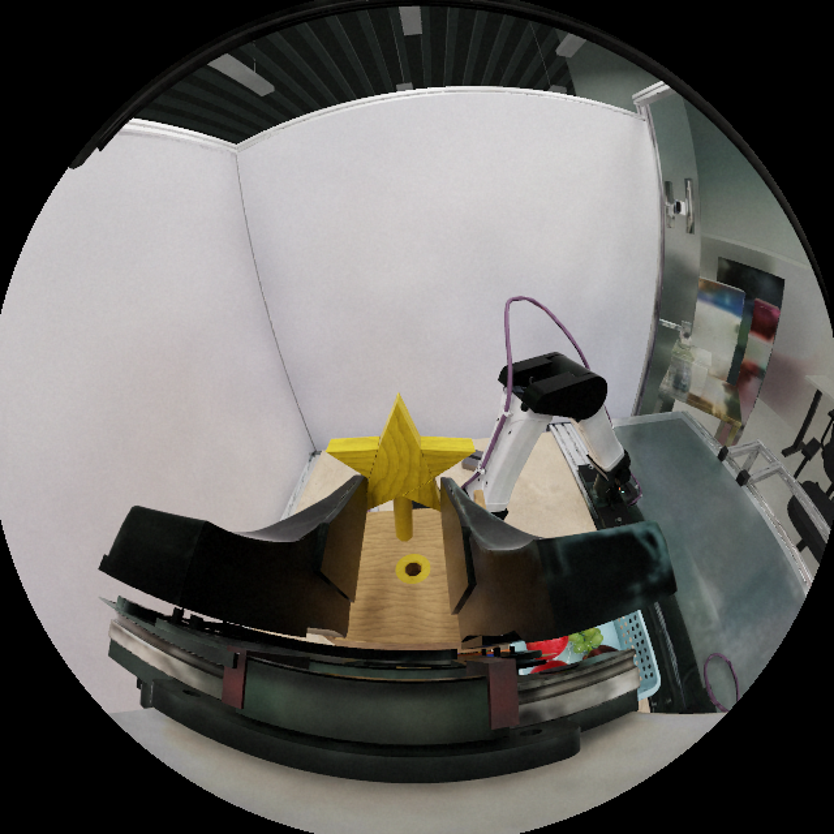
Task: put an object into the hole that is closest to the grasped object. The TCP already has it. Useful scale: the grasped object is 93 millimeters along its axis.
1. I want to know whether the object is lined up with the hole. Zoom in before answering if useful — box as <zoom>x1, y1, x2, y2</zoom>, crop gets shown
<zoom>320, 480, 460, 620</zoom>
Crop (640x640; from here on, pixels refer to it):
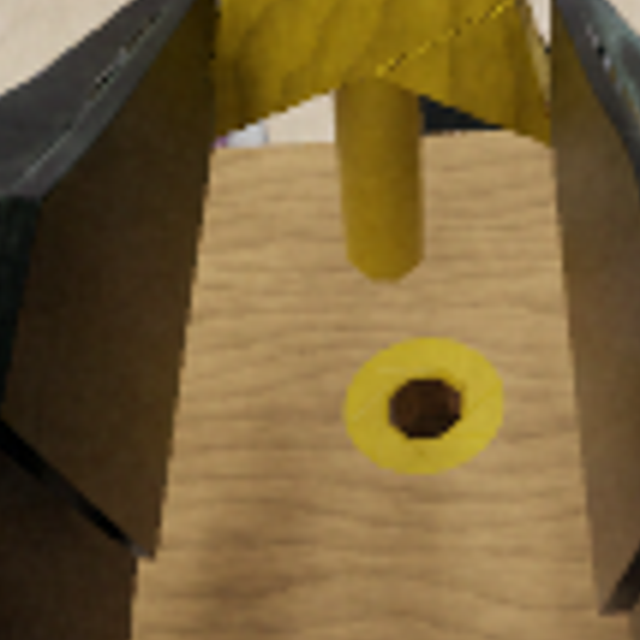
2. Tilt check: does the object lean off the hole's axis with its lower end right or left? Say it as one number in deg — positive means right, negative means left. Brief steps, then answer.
Lower end at [386, 260]
30 mm back along its center line: [377, 107]
If it were straight, that would be at [344, 119]
The difference has a component of 35.3 px right
At about 8.58 px/mm, that's 35.3 / 8.58 = 4.1 mm
Its rear end leans asin(4.1 / 30) = 8° that way, so its lower end points left
=> -8
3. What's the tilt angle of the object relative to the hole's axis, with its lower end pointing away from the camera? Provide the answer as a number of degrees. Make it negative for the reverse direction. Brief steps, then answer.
If it were straight, the object would be seen about 35° from end-on
It's seen about 37° from end-on
Its rear end leans 37 - 35 = 2° farther from the camera, so its lower end points closer to the camera
=> -2
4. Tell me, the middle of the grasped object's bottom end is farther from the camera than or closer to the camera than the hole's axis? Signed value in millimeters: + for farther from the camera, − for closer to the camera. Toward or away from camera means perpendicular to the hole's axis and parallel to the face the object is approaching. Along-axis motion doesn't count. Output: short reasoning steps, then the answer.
Lower end at [386, 260], hole at [423, 404]
Gap along the axis ≈ 33.7 mm
Pushed straight in, it lands at [422, 379]
Its miss has a component of 24.5 px farther from the camera
Scale that way ≈ 5.59 px/mm
Offset = 24.5 / 5.59 = 4.4 mm
=> 4.4
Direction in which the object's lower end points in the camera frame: [0.01, 0.87, 0.49]
